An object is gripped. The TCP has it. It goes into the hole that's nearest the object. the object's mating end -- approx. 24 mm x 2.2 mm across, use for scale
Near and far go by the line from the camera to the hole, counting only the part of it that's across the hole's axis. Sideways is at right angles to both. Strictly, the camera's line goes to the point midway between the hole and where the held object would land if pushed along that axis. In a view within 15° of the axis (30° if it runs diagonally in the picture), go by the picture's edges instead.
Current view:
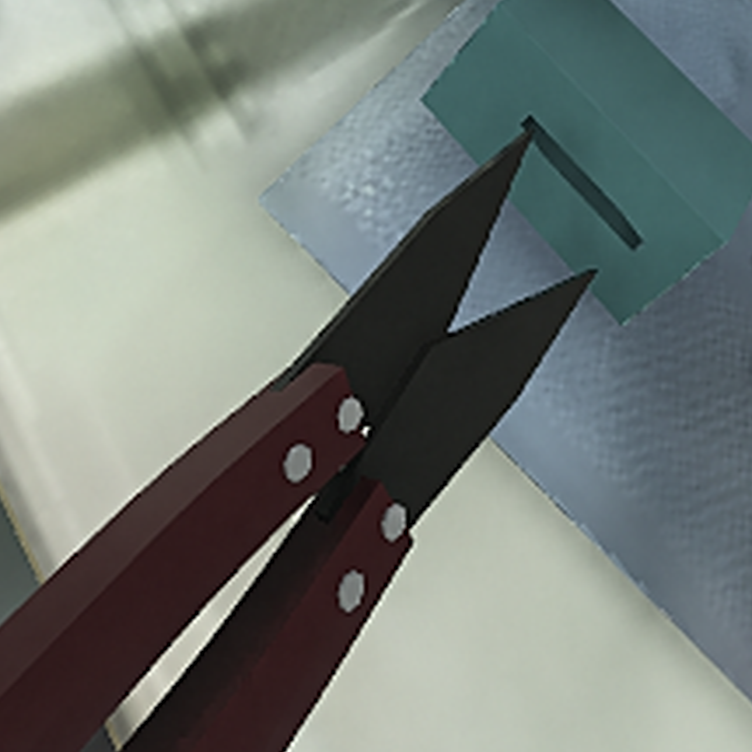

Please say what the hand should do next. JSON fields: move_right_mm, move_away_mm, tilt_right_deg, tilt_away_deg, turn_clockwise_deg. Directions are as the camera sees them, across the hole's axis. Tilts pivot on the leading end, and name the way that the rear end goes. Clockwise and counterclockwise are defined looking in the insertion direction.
{"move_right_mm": 0.5, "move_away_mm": 6.9, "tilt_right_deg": 0, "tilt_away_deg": -5, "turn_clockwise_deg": -27}
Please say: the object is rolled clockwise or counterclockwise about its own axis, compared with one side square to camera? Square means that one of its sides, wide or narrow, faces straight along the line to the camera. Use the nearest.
clockwise
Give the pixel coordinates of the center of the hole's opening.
(581, 182)
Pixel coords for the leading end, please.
(562, 199)
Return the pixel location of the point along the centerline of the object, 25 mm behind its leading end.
(457, 322)
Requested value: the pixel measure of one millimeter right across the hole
6.7
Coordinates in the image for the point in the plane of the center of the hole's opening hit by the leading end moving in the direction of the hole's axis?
(601, 154)
